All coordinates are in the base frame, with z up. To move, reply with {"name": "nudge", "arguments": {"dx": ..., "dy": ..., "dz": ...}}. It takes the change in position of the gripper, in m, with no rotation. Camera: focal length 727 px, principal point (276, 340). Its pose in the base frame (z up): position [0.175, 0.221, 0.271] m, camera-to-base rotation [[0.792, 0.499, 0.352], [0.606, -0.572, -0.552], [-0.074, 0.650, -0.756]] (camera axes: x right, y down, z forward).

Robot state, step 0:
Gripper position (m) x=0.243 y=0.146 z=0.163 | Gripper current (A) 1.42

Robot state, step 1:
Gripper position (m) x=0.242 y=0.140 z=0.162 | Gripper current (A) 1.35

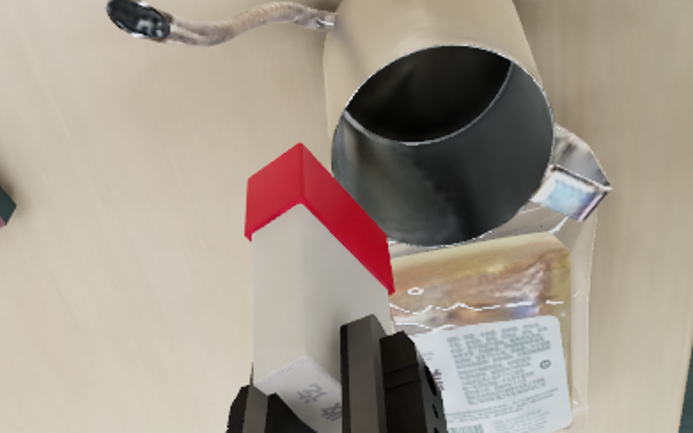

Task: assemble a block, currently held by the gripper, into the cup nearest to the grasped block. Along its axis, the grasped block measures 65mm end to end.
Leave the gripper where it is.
{"name": "nudge", "arguments": {"dx": 0.000, "dy": 0.000, "dz": 0.000}}
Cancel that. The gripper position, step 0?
x=0.243 y=0.146 z=0.163
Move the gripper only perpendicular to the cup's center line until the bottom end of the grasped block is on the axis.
{"name": "nudge", "arguments": {"dx": 0.026, "dy": 0.022, "dz": 0.000}}
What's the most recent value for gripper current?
1.35 A
